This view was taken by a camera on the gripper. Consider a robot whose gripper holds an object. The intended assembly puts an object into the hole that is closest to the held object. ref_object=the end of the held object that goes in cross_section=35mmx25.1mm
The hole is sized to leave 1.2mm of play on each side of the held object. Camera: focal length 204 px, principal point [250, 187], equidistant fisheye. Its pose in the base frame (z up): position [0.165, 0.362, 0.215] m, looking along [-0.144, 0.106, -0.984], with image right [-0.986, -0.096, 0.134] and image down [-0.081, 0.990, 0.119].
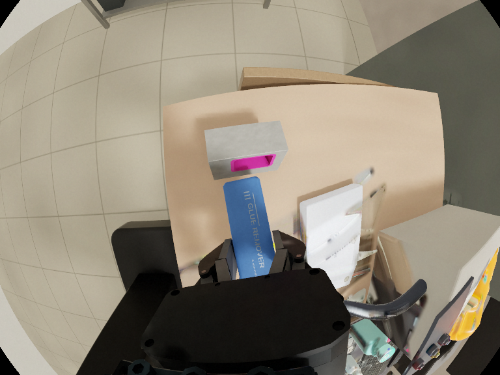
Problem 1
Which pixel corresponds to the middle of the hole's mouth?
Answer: [252, 163]

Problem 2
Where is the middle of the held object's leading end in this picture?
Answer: [241, 182]

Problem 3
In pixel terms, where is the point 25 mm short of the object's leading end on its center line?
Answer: [246, 207]

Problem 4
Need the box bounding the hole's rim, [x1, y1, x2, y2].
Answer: [233, 154, 273, 171]

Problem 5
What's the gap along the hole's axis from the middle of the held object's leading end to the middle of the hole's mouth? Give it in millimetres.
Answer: 15.5 mm

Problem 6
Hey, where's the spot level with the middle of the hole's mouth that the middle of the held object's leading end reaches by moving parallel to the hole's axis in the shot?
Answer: [239, 167]

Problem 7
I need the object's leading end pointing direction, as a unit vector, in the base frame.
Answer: [0.23, -0.90, -0.38]

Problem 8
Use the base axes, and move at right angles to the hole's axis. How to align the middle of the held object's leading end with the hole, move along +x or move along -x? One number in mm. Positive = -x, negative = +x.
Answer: 12.4

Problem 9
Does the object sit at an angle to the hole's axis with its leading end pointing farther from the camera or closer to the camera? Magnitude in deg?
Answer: 1° closer

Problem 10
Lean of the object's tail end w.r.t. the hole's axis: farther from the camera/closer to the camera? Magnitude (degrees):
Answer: 1° farther

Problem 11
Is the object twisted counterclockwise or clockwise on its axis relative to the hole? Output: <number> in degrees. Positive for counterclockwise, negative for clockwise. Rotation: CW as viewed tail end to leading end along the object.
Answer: 10

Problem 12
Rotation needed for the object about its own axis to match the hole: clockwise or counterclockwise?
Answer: Clockwise

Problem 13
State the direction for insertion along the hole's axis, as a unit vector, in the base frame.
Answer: [0.22, -0.89, -0.39]

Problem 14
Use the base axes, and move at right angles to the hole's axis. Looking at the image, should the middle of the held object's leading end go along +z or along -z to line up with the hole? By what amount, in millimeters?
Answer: Unclear from this view: somewhere between 0.0 mm and 12.0 mm +z. A closer look or another angle would help.

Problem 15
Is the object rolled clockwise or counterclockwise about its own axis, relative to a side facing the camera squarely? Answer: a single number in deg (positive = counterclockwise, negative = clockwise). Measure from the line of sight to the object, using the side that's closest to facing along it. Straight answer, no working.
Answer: 5

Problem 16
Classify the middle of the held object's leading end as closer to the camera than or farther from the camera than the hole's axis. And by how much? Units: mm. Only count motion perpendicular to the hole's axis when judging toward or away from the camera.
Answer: Can't tell exactly from this view: somewhere between 3.0 mm closer and 9.0 mm farther. I'd look again from closer, or from another side.
